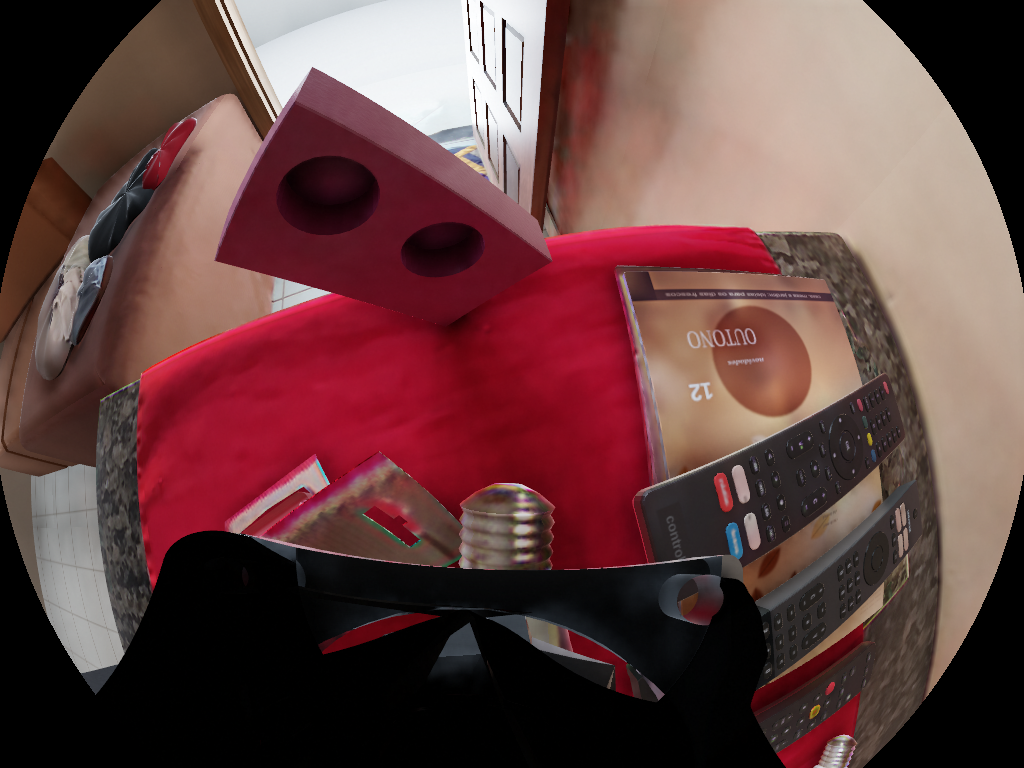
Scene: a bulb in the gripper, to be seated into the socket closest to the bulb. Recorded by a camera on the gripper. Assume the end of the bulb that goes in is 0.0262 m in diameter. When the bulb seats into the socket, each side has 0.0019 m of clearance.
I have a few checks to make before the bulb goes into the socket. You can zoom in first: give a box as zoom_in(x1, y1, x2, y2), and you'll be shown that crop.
zoom_in(180, 180, 750, 750)
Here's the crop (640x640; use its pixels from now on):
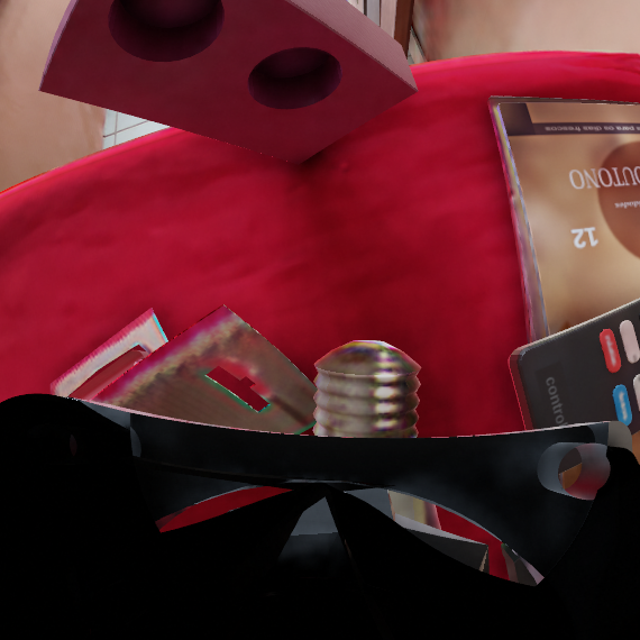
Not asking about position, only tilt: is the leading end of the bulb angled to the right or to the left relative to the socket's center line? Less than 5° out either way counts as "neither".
Right
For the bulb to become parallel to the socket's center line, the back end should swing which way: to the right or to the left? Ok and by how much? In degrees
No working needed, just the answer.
Right, 15°
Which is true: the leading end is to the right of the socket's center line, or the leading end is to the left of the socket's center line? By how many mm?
Right, 5 mm
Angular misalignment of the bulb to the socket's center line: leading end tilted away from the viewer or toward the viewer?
Toward
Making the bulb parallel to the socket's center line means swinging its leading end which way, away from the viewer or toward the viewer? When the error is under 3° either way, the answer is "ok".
Away
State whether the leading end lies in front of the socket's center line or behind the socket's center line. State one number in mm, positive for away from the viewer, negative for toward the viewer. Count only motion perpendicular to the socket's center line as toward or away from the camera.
0
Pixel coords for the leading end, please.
(368, 341)
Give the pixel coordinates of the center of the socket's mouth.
(295, 80)
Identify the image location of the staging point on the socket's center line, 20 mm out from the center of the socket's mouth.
(304, 132)
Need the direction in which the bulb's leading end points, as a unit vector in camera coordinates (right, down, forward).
[0.03, -0.98, 0.18]
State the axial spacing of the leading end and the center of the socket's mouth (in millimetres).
81 mm
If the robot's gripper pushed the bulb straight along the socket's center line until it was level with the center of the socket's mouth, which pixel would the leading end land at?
(310, 77)
